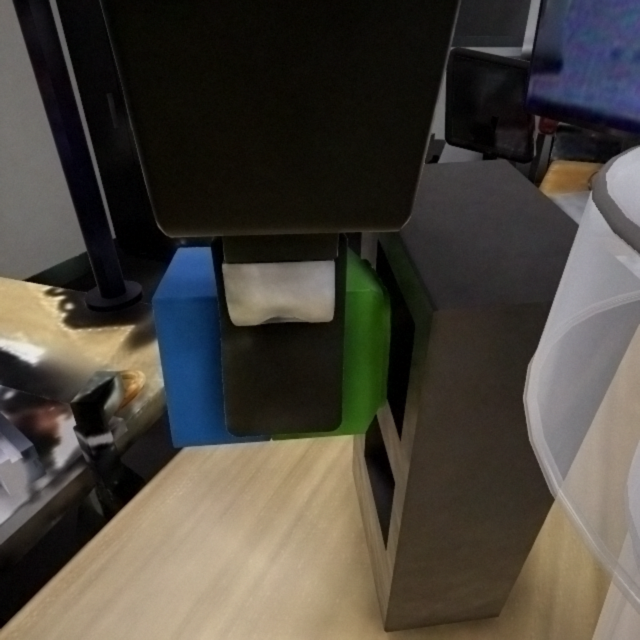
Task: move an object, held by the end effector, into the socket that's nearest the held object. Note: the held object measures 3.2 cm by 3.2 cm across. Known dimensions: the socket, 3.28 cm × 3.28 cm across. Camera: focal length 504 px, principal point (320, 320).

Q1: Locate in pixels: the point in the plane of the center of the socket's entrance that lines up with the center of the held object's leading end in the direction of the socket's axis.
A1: (388, 329)

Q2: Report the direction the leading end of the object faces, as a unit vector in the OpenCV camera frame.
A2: [0.99, -0.05, 0.10]

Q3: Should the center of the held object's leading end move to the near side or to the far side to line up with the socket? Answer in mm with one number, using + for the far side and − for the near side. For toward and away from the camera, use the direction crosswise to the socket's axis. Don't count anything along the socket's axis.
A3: 1

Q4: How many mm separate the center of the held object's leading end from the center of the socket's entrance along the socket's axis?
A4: 3 mm

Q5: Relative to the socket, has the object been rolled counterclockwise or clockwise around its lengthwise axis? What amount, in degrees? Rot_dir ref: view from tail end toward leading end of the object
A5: 14° counterclockwise

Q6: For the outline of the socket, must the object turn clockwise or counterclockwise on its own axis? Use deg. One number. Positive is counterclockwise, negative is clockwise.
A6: -14

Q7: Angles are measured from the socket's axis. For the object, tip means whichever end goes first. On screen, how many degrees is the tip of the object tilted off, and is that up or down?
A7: 2°, down

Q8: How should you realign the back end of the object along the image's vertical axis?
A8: Tilt it down

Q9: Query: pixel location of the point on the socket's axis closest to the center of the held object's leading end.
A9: (375, 338)

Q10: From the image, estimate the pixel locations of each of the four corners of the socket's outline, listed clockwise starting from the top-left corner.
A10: (377, 237), (415, 325), (400, 442), (371, 345)

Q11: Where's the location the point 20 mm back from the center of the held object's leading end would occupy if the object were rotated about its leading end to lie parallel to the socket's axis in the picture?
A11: (285, 338)

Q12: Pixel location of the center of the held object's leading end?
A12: (375, 330)
